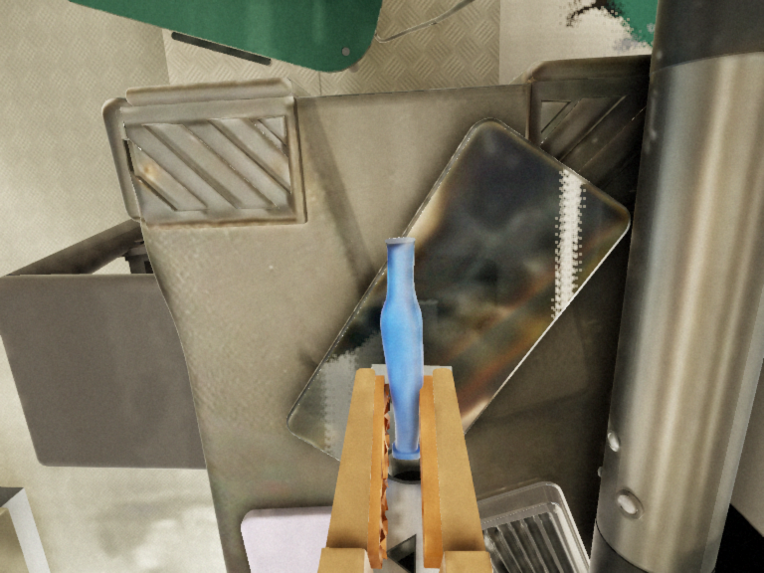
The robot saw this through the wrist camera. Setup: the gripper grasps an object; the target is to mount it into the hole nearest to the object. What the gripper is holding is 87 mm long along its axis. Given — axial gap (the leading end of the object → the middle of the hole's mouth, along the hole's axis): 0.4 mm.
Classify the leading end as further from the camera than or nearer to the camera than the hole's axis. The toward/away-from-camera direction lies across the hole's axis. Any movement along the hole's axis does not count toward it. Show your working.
Leading end at [406, 457], hole at [407, 463]
Gap along the axis ≈ 0.4 mm
Pushed straight in, it lands at [406, 457]
Its miss has a component of 6.0 px further from the camera
Scale that way ≈ 3.44 px/mm
Offset = 6.0 / 3.44 = 1.7 mm
Answer: Further
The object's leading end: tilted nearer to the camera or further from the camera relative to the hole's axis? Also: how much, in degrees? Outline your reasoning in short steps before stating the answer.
If it were straight, the object would be seen about 18° from end-on
It's seen about 20° from end-on
Its back end leans 20 - 18 = 2° further from the camera, so its leading end points nearer to the camera
Answer: 2 degrees nearer
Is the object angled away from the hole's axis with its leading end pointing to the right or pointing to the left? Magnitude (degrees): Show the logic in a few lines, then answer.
Leading end at [406, 457]
50 mm back along its center line: [402, 370]
If it were straight, that would be at [401, 376]
The difference has a component of 1.7 px to the right
At about 4.74 px/mm, that's 1.7 / 4.74 = 0.4 mm
Its back end leans asin(0.4 / 50) = 0° that way
Answer: 0 degrees
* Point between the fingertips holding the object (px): [404, 386]
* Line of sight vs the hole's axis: 17 degrees
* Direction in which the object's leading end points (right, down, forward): [0.06, 0.67, 0.74]
